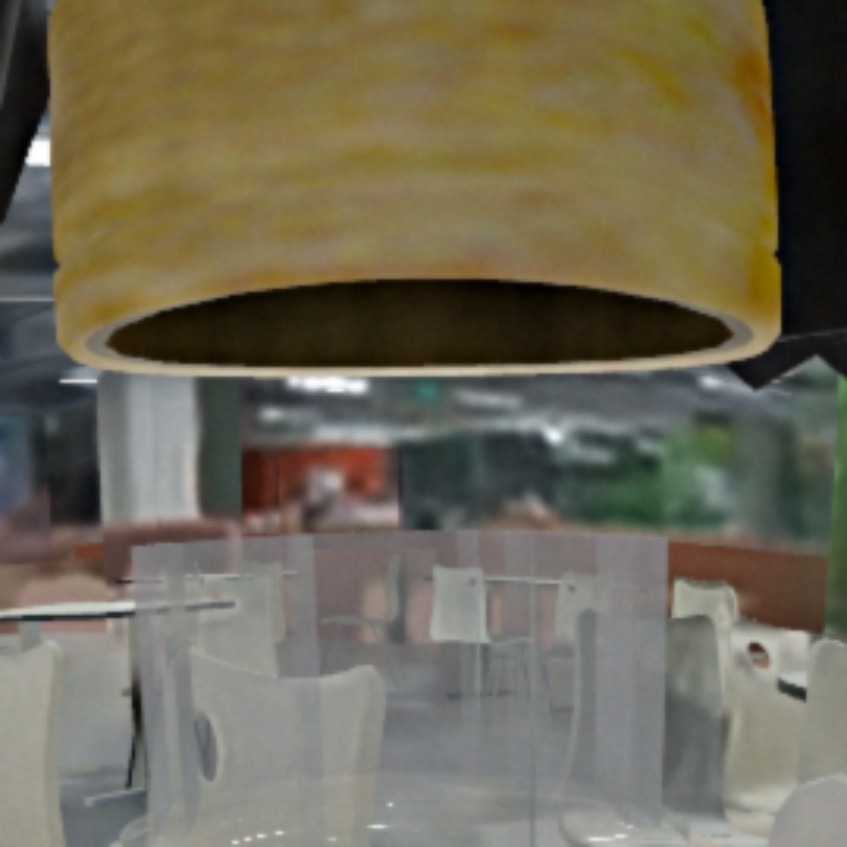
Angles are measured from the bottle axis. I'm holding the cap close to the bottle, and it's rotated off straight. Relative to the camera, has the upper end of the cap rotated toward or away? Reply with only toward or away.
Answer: away

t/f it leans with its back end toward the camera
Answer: false

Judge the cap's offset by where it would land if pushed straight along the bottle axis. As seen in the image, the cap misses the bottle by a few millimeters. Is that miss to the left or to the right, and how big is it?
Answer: To the right, 1.2 mm

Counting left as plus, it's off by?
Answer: -1.2 mm
